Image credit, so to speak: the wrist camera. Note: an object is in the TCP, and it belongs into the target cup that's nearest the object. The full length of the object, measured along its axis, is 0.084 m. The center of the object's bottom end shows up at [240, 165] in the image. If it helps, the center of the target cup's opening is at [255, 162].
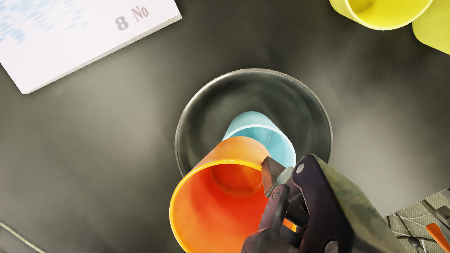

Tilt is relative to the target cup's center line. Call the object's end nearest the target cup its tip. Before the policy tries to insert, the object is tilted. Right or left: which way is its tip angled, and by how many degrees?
Right, 5 degrees
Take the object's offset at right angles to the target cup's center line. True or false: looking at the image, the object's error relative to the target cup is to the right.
False
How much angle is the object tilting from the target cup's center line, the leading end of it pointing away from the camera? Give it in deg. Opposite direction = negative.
4
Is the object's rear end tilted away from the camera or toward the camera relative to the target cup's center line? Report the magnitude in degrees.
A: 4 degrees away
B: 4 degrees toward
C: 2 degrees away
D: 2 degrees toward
B
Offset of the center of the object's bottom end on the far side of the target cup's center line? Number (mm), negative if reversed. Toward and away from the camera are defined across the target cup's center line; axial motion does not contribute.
-13.3
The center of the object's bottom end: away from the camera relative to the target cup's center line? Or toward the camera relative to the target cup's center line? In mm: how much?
13.3 mm toward
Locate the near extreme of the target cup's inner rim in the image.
[252, 127]
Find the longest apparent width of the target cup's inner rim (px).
76
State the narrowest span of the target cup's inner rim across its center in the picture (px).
68
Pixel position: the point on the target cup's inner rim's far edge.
[258, 195]
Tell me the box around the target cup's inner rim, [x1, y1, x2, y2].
[217, 126, 293, 195]
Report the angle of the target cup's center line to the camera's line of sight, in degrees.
26
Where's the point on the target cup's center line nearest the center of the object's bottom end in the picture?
[257, 177]
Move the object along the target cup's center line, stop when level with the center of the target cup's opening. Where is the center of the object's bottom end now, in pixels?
[239, 151]
